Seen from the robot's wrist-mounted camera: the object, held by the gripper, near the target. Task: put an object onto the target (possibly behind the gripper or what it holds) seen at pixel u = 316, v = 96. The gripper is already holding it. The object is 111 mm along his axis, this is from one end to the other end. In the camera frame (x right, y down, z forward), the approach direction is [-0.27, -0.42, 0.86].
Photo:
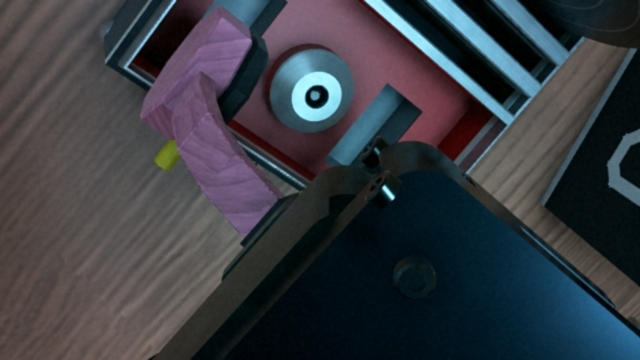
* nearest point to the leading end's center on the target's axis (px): (335, 118)
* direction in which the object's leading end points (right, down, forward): [-0.14, -0.42, 0.90]
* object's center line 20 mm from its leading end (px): (300, 148)
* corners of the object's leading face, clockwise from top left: (199, 20), (410, 184), (376, 220), (164, 65)
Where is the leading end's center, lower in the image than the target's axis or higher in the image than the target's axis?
lower
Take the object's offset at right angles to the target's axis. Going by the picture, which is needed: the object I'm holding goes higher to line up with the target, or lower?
higher
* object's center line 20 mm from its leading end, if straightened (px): (308, 148)
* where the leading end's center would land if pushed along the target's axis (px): (279, 105)
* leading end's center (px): (294, 128)
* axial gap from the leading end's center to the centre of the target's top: 26.8 mm
